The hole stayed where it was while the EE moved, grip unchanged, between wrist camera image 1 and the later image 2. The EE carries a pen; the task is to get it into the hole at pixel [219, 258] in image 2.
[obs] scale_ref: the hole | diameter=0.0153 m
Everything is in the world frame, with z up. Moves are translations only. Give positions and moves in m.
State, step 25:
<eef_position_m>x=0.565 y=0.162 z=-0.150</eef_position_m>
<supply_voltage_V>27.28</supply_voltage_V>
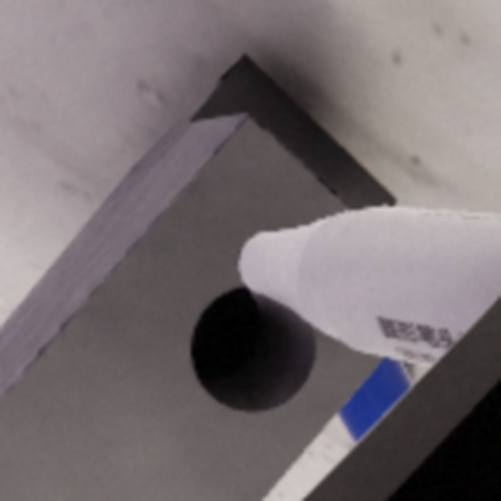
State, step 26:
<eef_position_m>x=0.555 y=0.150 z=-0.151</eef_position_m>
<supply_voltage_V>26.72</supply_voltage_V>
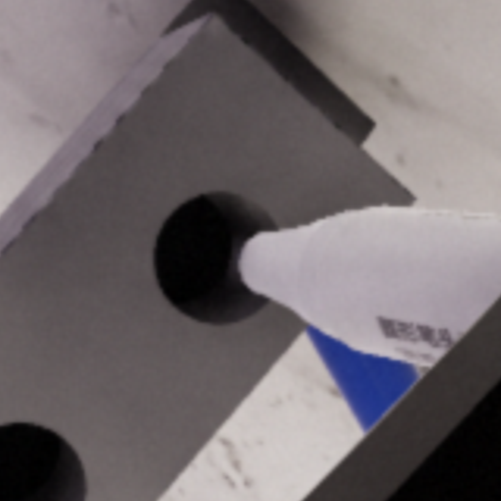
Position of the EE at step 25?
x=0.565 y=0.162 z=-0.150
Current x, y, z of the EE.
x=0.555 y=0.150 z=-0.151
